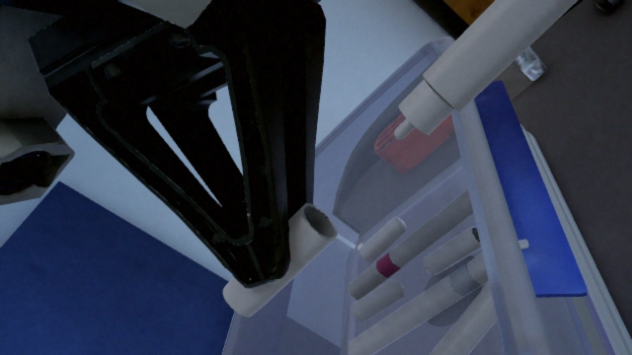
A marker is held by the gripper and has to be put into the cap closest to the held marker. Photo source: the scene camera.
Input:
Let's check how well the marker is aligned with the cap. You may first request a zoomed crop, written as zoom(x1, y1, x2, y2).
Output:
zoom(190, 0, 530, 340)
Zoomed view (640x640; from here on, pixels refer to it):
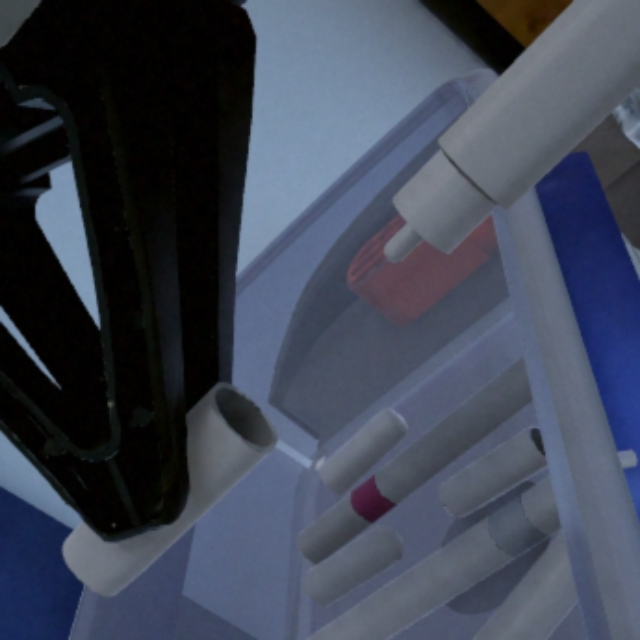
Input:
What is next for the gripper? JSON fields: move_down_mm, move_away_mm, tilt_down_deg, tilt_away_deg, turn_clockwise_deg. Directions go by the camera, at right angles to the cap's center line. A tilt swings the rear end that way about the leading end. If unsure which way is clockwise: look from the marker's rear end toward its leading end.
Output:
{"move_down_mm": 1.8, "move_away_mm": 1.3, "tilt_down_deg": 0, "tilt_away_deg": 1, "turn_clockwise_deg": 0}
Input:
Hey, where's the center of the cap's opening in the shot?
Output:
[243, 417]
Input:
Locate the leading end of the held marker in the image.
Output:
[387, 258]
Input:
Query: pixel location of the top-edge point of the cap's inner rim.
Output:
[217, 389]
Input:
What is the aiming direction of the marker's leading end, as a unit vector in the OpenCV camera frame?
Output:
[-0.64, 0.66, 0.39]
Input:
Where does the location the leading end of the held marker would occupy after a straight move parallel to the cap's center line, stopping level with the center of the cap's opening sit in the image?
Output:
[232, 411]
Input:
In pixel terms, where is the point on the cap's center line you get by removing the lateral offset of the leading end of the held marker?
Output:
[398, 266]
